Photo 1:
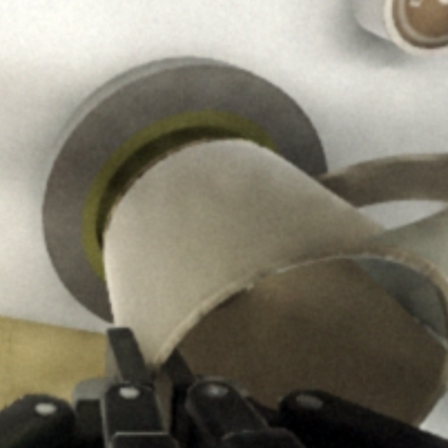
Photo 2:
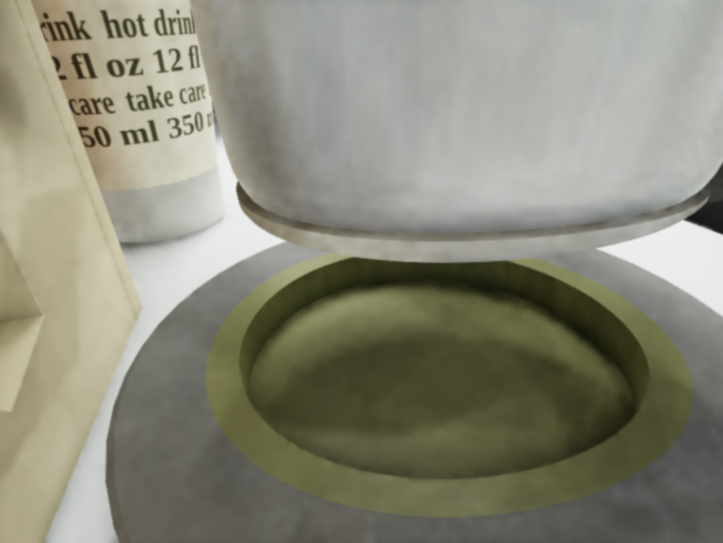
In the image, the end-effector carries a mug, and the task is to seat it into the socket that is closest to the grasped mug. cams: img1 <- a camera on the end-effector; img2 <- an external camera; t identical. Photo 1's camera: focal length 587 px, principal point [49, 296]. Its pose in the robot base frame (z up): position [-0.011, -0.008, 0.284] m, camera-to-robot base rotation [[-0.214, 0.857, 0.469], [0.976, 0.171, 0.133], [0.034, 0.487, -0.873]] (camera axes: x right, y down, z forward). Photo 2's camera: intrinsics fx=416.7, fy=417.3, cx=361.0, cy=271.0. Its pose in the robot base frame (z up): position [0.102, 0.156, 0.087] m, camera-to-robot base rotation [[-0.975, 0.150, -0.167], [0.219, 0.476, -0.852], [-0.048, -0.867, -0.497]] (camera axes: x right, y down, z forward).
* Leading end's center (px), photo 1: [199, 235]
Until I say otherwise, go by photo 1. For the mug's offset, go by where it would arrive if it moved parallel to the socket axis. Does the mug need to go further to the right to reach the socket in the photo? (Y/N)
Y
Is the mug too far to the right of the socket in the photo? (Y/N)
N
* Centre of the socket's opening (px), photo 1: [184, 216]
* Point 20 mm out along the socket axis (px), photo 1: [195, 233]
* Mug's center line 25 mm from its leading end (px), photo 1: [216, 262]
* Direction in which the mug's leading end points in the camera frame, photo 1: [-0.04, -0.51, 0.86]
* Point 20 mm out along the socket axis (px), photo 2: [434, 252]
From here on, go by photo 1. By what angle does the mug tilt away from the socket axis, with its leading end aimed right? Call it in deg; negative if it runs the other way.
-0.5
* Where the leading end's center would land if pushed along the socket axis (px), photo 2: [444, 316]
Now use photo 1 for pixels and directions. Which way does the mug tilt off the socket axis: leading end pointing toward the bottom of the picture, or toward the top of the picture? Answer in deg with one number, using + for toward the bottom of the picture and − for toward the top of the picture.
-1.4
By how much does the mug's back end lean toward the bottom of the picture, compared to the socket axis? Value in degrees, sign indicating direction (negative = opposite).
1.4
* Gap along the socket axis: 34.8 mm
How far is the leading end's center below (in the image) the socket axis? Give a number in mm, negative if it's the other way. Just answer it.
-5.5
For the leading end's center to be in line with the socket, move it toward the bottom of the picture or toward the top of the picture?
Down
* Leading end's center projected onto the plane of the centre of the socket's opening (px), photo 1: [179, 205]
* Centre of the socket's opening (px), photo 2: [431, 330]
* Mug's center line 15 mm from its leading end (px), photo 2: [456, 91]
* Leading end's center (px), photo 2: [453, 173]
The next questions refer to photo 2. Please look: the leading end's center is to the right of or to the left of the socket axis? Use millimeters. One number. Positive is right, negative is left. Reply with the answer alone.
2.7
